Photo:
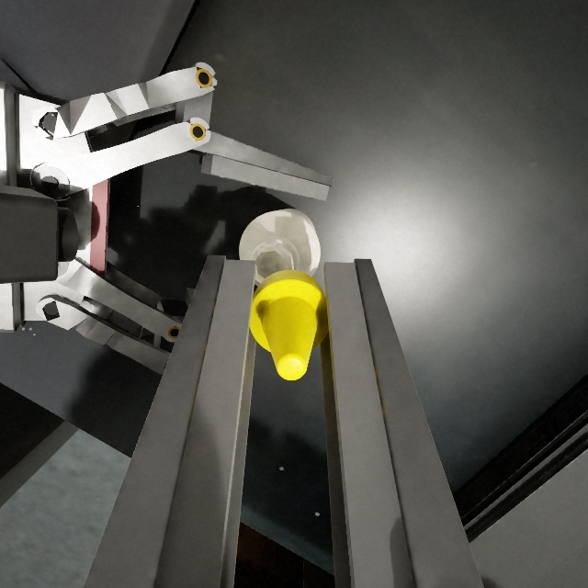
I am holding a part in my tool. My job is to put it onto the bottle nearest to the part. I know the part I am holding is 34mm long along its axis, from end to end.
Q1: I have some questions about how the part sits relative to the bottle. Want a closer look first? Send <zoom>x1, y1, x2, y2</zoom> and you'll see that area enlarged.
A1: <zoom>160, 210, 360, 410</zoom>
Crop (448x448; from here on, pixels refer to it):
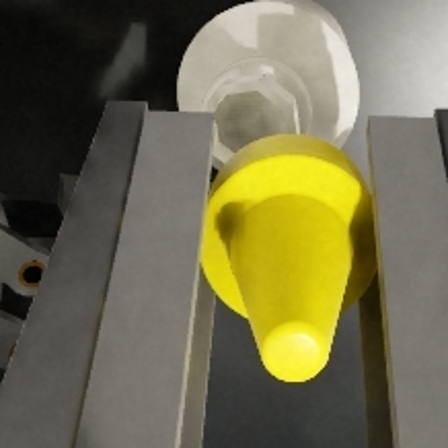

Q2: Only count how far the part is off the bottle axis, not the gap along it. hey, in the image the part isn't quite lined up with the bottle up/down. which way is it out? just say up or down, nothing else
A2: down

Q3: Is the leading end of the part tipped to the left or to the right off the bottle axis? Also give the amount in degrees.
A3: 4° left

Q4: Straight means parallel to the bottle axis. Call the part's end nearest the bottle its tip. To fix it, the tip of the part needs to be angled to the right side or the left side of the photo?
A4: It needs to be angled to the right side.

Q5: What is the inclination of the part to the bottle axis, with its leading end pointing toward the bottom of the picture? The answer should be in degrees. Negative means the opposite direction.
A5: -1

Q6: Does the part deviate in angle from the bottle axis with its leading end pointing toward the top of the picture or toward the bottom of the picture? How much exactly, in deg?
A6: 1° up

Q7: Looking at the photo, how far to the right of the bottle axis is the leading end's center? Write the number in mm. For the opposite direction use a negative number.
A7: 7.2
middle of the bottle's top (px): [246, 132]
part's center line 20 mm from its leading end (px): [292, 280]
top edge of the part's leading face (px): [289, 132]
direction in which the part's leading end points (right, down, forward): [-0.03, -0.29, 0.96]
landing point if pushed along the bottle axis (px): [296, 172]
